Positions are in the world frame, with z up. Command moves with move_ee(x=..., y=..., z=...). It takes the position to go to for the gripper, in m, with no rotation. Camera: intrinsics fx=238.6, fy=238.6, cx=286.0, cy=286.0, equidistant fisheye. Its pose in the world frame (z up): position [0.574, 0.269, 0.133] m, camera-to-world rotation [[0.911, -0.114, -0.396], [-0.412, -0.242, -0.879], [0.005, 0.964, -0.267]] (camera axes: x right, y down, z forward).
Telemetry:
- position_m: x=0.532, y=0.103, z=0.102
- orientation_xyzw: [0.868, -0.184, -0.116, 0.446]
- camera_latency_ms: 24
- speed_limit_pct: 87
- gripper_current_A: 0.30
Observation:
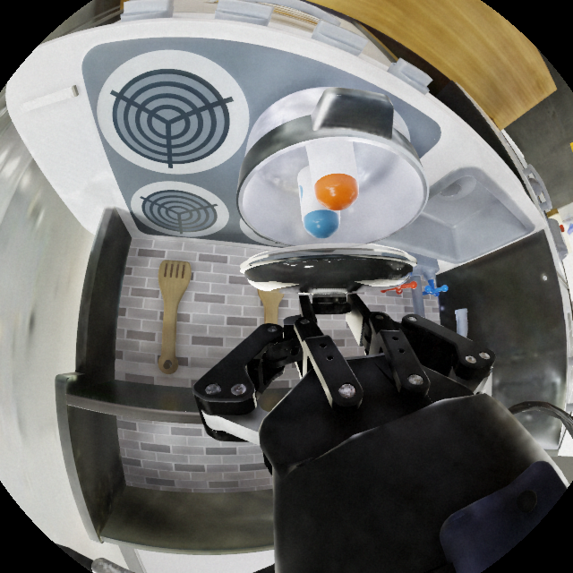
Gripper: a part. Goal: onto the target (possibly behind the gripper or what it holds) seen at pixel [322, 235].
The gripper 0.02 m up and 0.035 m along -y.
move_ee(x=0.532, y=0.068, z=0.122)
